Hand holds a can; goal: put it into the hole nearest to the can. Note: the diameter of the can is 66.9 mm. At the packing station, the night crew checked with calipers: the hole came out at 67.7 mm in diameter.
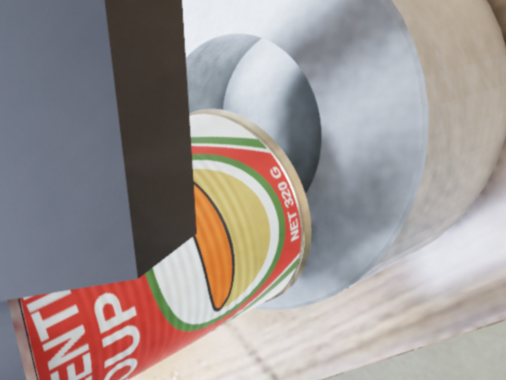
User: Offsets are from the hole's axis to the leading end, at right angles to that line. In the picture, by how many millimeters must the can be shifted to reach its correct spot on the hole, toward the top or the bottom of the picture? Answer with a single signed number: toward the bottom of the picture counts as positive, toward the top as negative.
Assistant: -22.8 mm
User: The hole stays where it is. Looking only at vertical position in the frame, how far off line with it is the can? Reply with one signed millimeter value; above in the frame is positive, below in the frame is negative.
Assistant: -22.8 mm
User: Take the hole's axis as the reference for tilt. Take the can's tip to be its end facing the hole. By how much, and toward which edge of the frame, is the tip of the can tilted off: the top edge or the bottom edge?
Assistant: 5.4° toward the top edge
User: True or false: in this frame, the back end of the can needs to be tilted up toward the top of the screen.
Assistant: True
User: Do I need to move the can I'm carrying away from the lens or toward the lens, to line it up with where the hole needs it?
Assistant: I need to move it away from the lens.
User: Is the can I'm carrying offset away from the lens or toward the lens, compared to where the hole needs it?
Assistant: It's offset toward the lens.
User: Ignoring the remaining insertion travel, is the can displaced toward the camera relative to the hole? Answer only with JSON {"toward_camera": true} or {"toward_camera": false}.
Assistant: {"toward_camera": true}
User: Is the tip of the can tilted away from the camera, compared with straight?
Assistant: No
